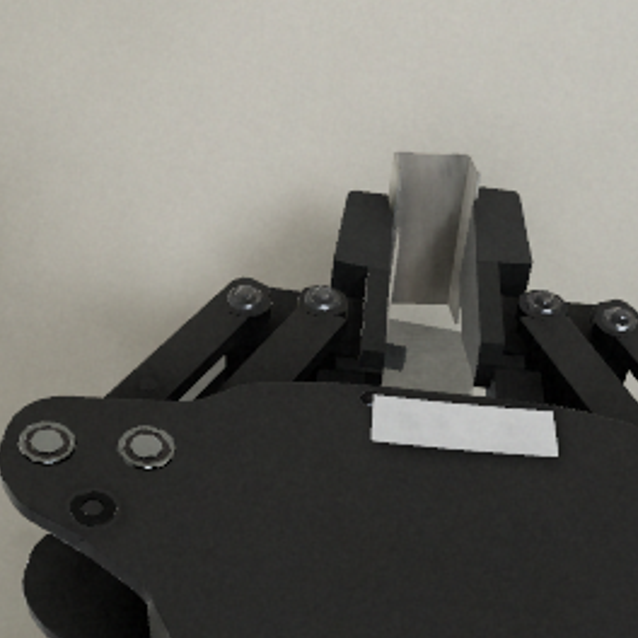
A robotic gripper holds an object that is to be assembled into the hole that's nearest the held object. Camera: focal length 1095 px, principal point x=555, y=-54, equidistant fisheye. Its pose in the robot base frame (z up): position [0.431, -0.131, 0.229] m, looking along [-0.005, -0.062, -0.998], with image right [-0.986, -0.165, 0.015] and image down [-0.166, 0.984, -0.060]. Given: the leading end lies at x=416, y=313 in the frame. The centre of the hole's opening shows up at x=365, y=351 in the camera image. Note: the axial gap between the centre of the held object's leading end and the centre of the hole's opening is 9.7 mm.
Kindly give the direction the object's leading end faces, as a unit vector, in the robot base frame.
[0.00, 0.96, -0.29]
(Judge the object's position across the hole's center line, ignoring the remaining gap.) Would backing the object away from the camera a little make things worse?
No
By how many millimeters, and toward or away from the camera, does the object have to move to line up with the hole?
1.2 mm away from the camera.
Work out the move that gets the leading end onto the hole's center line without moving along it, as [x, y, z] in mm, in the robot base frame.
[7.5, -0.1, -0.4]
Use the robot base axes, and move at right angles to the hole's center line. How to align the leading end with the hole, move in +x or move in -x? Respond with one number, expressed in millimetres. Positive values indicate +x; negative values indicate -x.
7.5
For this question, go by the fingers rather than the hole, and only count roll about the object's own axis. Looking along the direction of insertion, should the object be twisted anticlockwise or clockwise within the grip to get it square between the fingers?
clockwise
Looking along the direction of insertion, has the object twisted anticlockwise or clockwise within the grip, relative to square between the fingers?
anticlockwise
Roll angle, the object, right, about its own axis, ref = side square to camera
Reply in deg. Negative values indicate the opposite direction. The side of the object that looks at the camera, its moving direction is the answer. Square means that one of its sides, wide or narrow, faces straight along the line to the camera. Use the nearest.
14
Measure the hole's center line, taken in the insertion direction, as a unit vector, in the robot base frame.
[0.00, 0.96, -0.28]
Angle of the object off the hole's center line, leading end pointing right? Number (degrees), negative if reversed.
0
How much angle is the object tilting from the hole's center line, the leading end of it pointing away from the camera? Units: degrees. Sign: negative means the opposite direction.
1
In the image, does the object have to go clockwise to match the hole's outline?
Yes.
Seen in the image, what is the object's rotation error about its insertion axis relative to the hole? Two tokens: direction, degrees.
anticlockwise 19
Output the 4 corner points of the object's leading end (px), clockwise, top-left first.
x=375, y=302, x=449, y=302, x=457, y=324, x=381, y=324
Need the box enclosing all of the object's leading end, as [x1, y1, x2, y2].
[375, 302, 457, 324]
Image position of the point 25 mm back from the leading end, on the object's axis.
x=434, y=177
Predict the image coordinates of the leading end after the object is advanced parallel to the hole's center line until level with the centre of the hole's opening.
x=410, y=361
